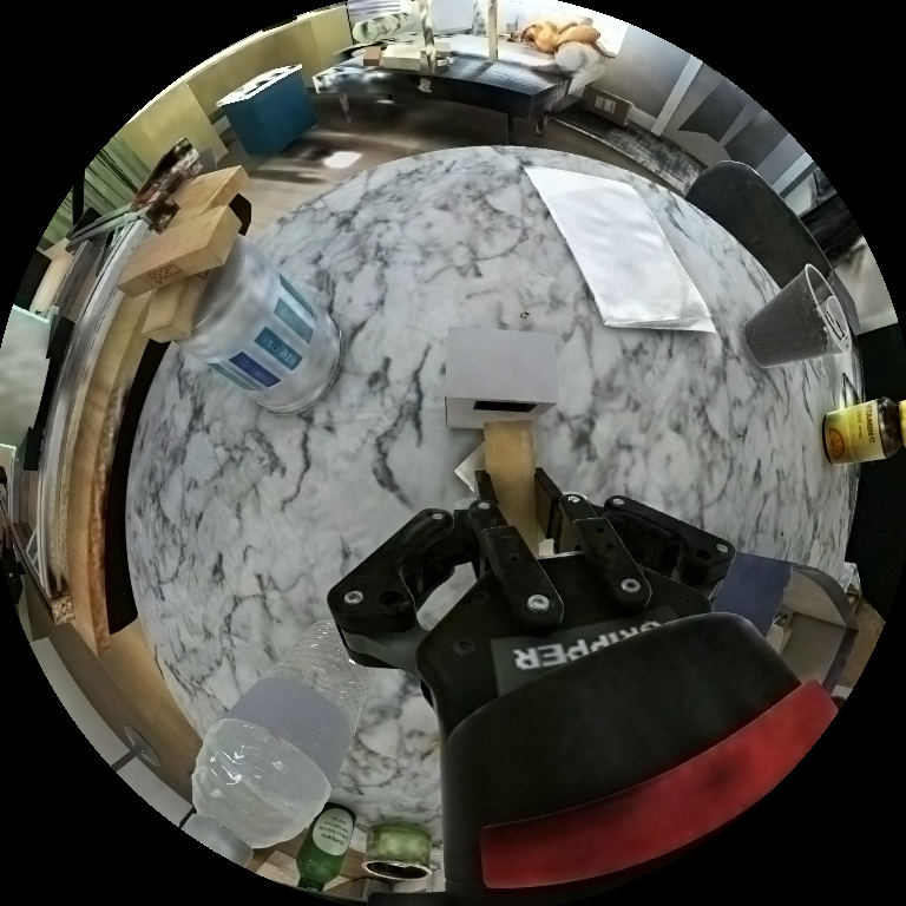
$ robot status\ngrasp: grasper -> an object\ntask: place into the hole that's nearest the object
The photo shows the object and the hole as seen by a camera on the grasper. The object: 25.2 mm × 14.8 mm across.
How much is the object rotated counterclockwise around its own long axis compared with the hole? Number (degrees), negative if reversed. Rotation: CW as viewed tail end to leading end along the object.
9
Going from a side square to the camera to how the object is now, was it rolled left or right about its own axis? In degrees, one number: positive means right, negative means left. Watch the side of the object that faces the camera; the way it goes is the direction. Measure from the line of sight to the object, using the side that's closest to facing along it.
2
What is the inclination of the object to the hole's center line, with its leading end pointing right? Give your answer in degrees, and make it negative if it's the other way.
-5
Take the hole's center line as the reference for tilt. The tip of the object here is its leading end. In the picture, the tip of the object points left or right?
left
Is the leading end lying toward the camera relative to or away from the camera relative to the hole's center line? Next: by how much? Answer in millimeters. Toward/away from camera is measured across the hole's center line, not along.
Unclear from this view: probably between 1 mm toward and 10 mm away. I'd look again from closer, or from another side.
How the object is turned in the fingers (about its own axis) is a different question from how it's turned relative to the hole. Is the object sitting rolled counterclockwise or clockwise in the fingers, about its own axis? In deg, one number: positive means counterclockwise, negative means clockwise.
10
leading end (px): (507, 423)
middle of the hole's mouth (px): (504, 406)
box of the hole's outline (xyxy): [475, 401, 534, 411]
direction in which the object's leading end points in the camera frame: [-0.04, -0.99, 0.11]
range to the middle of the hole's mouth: 16.5 cm
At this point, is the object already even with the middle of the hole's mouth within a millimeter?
no
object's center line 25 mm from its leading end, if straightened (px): (506, 470)
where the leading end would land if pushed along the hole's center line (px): (507, 410)
